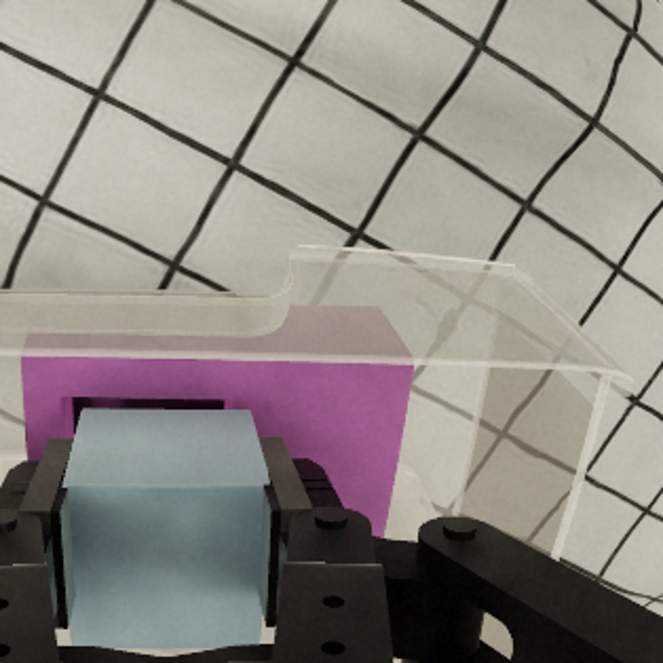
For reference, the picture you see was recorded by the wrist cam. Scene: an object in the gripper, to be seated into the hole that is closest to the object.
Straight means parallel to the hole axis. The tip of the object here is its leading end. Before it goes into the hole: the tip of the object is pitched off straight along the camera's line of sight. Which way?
Away from the lens

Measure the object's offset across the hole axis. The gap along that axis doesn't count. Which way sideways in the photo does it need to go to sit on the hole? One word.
left

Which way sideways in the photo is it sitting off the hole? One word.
right

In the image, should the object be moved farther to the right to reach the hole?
No
